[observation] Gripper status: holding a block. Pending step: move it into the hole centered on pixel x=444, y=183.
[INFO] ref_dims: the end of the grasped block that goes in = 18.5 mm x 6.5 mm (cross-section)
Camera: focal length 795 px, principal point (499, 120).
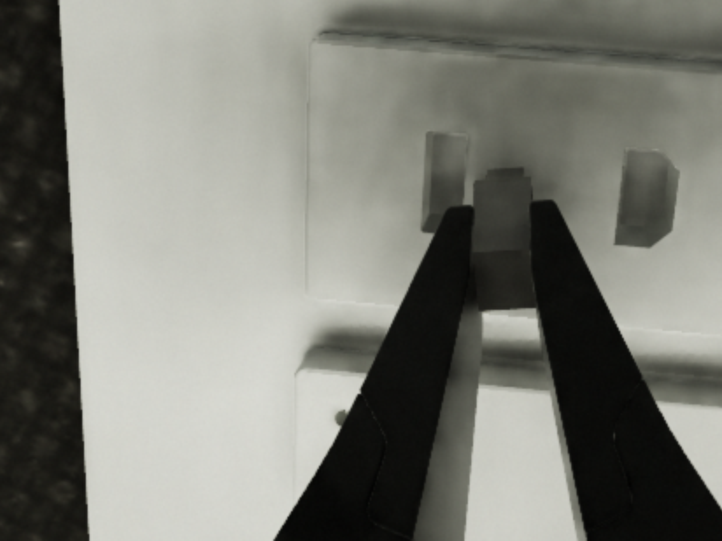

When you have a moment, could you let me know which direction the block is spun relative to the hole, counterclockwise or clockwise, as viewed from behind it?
Counterclockwise
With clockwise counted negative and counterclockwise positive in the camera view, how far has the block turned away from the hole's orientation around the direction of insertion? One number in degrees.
+8.9°
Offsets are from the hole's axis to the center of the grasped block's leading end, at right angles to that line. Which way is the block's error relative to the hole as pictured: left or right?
Right
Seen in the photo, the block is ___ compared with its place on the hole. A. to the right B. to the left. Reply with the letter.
A
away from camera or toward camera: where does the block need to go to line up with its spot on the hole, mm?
toward camera, 2 mm
